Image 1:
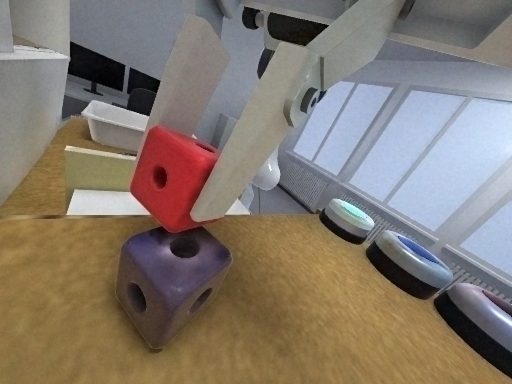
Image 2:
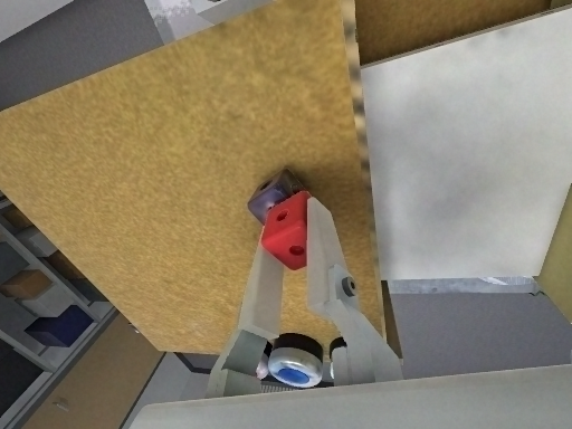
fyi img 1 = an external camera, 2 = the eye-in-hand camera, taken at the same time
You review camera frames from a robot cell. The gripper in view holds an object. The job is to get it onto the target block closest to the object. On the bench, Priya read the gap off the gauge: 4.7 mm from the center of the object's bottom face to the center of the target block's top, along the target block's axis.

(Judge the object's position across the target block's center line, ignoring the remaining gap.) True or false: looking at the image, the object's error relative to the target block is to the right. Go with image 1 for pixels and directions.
False

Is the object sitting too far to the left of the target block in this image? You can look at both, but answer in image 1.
Yes

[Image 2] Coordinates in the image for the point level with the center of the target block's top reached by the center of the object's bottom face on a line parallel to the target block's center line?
(301, 210)

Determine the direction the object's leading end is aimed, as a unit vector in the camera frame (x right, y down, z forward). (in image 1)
[-0.47, 0.85, 0.24]

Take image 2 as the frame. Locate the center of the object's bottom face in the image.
(300, 214)

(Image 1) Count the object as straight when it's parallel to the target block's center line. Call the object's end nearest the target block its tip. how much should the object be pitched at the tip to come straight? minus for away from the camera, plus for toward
-6°

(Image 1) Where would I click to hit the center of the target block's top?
(185, 246)

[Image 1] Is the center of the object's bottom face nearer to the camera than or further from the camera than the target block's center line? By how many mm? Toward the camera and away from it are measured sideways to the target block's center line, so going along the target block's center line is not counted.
19 mm further

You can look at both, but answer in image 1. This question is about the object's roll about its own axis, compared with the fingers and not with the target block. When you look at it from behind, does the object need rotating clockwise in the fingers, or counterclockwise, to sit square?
counterclockwise

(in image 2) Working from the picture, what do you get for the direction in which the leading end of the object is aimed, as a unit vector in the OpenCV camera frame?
[0.11, -0.66, 0.75]

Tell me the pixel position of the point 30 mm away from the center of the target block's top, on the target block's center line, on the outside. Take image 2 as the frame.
(263, 239)

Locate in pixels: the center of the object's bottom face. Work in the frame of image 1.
(178, 208)

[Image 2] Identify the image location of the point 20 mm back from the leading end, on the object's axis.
(298, 234)

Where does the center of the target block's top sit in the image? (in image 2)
(274, 213)

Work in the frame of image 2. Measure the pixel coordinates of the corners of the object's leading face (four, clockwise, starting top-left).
(267, 209), (305, 187), (333, 218), (296, 236)

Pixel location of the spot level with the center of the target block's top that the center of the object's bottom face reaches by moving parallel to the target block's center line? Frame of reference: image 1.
(176, 216)

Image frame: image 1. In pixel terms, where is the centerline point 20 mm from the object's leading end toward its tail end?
(193, 173)

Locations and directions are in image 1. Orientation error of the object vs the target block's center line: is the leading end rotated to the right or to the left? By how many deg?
6° left

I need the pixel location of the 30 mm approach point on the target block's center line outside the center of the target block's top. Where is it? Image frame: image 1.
(206, 186)
